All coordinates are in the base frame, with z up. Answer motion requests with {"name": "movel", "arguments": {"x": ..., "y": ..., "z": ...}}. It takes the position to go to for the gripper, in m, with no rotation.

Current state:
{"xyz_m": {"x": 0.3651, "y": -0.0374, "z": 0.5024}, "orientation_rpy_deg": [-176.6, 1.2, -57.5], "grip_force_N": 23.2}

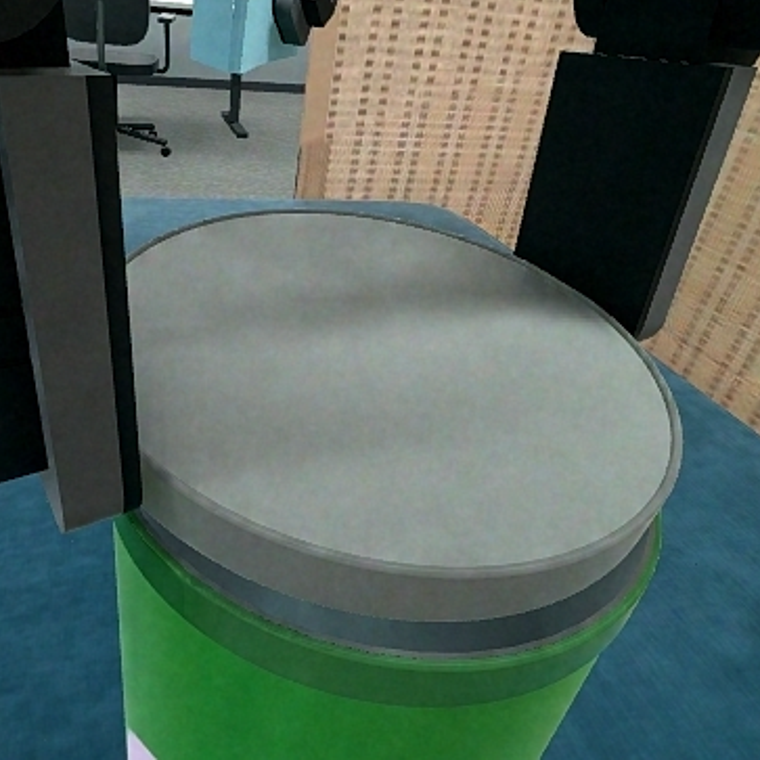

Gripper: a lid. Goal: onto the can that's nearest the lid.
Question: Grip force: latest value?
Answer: 23.2 N

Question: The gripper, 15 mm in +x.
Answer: {"name": "movel", "arguments": {"x": 0.3801, "y": -0.0374, "z": 0.5024}}
